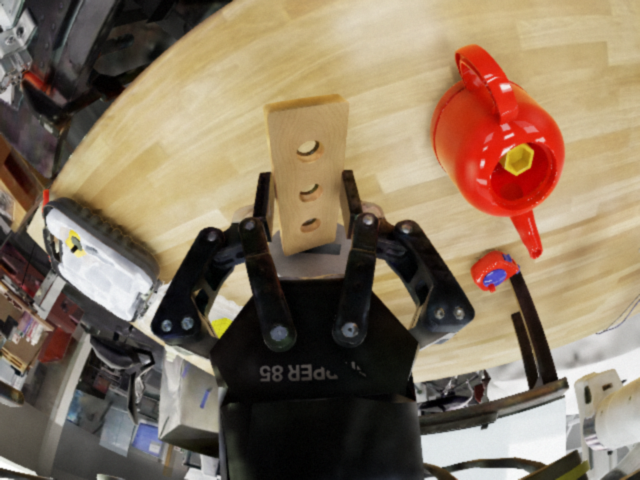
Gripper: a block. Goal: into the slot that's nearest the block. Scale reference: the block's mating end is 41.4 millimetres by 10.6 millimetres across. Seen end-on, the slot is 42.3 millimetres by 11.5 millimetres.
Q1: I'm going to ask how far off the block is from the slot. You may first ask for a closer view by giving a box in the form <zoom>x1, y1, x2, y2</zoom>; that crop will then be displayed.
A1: <zoom>170, 20, 430, 280</zoom>
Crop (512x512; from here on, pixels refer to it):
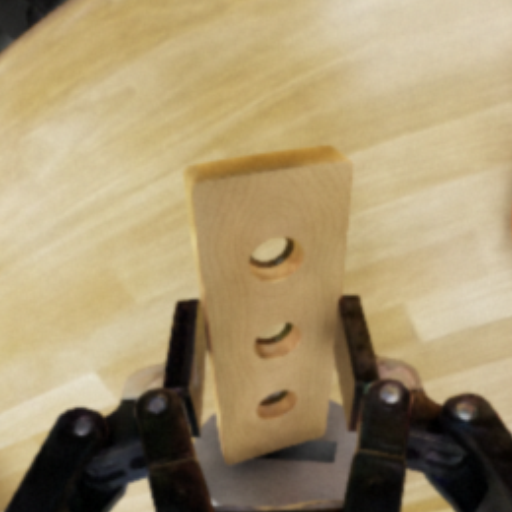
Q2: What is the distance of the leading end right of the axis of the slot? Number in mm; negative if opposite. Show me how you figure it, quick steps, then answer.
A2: Leading end at (274, 442), slot at (282, 448)
Gap along the axis ≈ 4.2 mm
Pushed straight in, it lands at (274, 449)
Its miss has a component of 8.0 px left
Scale that way ≈ 2.56 px/mm
Offset = 8.0 / 2.56 = 3.1 mm
=> -3.1
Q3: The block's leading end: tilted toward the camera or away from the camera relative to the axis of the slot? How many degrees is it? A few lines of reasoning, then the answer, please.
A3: If it were straight, the block would be seen about 44° from end-on
It's seen about 36° from end-on
Its rear end leans 44 - 36 = 8° toward the camera, so its leading end points away from the camera
=> away, 8°
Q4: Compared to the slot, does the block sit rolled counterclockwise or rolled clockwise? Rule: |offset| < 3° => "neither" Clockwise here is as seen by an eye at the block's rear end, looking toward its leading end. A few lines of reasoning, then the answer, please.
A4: Across its leading end, its midline runs from (225, 457) to (321, 427)
Matched to the slot, that would run from (224, 438) to (326, 446)
So it's rolled about 27° counterclockwise
=> counterclockwise
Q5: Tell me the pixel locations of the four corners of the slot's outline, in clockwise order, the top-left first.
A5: (232, 435), (337, 441), (336, 463), (227, 455)
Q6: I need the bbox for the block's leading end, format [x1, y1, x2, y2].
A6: [221, 418, 326, 467]
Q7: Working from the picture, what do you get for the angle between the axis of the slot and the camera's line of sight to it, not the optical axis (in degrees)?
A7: 43°
